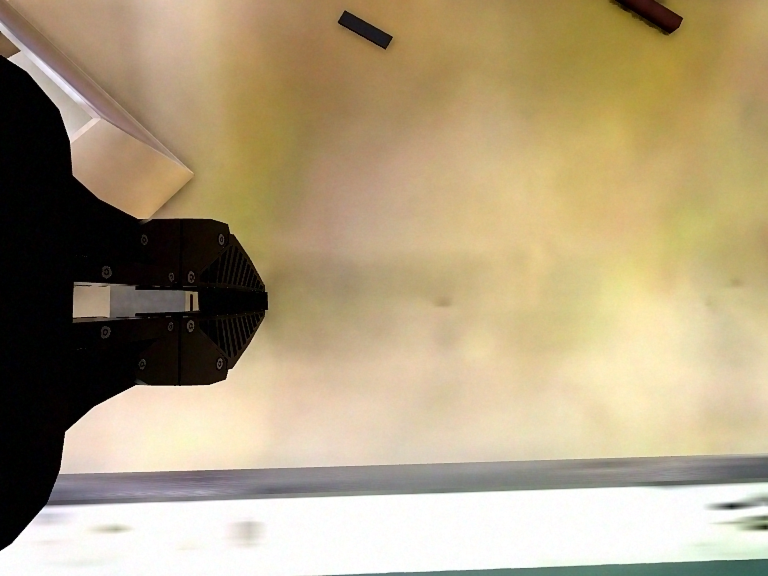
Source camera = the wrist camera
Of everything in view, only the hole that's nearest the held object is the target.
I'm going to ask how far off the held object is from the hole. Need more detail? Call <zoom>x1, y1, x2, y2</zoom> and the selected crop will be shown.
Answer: <zoom>150, 240, 270, 360</zoom>
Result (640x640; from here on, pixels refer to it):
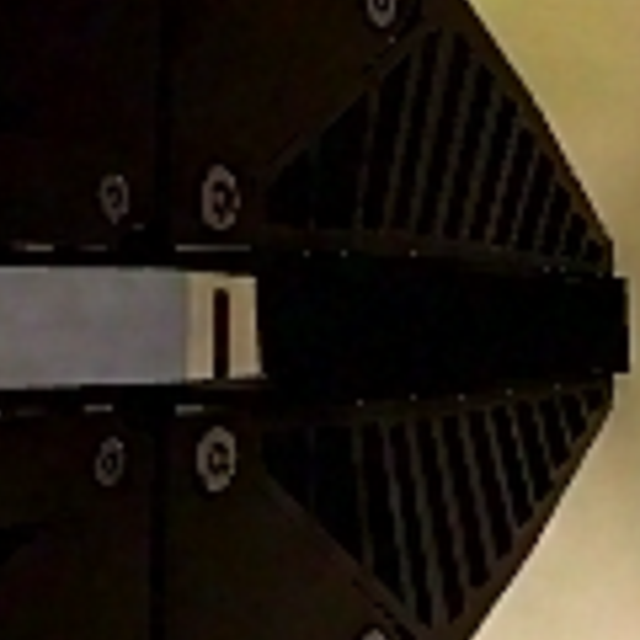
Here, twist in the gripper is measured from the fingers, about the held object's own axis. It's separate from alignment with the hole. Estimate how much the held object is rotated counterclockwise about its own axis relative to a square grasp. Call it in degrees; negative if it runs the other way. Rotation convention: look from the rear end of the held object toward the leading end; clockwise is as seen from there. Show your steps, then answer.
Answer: Across its leading end, its midline runs from (256, 277) to (262, 372)
Square in the fingers, that would run from (259, 277) to (258, 373)
So it's rolled about 9° counterclockwise
Answer: 9
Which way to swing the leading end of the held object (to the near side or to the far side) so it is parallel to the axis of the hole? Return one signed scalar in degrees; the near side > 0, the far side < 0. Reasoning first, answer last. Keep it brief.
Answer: If it were straight, the held object would be seen about 65° from end-on
It's seen about 64° from end-on
Its rear end leans 65 - 64 = 1° to the near side, so its leading end points to the far side
Answer: 1
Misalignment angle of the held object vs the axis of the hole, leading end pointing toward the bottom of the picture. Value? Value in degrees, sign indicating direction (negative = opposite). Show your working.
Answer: Leading end at (259, 325)
30 mm back along its center line: (550, 325)
If it were straight, that would be at (551, 318)
The difference has a component of 6.2 px toward the bottom of the picture
At about 9.68 px/mm, that's 6.2 / 9.68 = 0.6 mm
Its rear end leans asin(0.6 / 30) = 1° that way, so its leading end points toward the top of the picture
Answer: -1
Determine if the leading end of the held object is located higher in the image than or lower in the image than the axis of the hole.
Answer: higher
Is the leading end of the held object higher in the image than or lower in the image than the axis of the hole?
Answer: higher
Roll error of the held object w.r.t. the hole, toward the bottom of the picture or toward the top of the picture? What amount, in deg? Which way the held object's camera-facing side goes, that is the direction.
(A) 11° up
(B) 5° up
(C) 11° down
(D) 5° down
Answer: C
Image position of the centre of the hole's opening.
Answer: (220, 350)
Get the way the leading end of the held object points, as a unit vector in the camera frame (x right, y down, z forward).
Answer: [-1.00, 0.00, -0.01]
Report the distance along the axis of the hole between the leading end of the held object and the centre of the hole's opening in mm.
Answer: 5.0 mm
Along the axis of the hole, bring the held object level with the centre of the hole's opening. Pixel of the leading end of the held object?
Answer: (209, 326)
